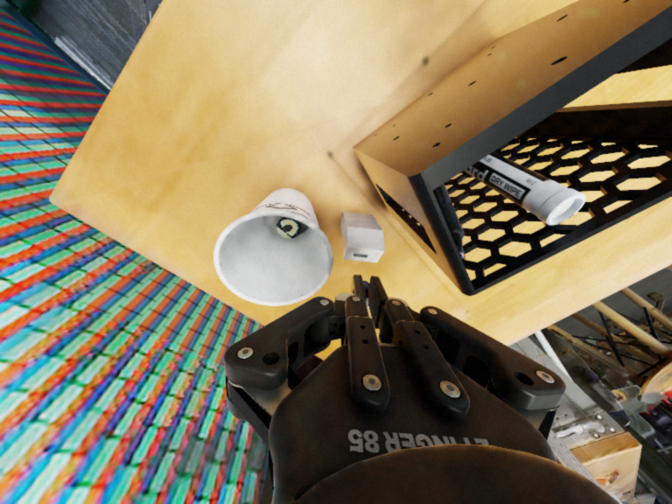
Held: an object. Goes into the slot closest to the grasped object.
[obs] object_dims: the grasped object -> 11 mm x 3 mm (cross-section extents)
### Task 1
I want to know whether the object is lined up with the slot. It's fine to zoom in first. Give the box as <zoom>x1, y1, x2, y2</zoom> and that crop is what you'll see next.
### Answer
<zoom>310, 220, 410, 320</zoom>
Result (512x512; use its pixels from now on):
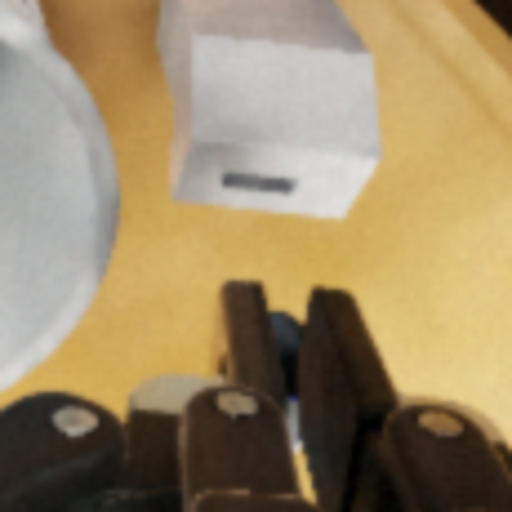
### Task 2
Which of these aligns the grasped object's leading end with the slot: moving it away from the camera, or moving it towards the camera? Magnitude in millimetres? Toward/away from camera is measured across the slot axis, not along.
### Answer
Away, 2 mm
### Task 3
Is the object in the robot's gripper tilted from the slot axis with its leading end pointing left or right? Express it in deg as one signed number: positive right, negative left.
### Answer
3.5
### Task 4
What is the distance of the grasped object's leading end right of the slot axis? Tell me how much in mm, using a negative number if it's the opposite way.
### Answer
2
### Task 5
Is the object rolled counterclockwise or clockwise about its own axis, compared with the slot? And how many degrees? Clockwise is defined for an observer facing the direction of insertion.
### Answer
Hard to tell from this view: probably between 10.0° clockwise and 21.0° counterclockwise. I'd look again from closer, or from another side.
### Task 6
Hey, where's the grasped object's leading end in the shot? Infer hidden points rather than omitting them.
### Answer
(274, 313)
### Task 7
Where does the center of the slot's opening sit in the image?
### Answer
(258, 183)
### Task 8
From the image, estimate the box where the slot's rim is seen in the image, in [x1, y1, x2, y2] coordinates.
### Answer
[219, 171, 299, 194]
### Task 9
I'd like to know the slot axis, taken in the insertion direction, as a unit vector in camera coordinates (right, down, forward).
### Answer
[0.04, -0.85, 0.53]
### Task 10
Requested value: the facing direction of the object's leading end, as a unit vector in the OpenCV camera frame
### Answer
[0.11, -0.81, 0.58]
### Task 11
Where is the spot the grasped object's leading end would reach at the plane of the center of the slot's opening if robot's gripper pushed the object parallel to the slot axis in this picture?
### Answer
(270, 177)
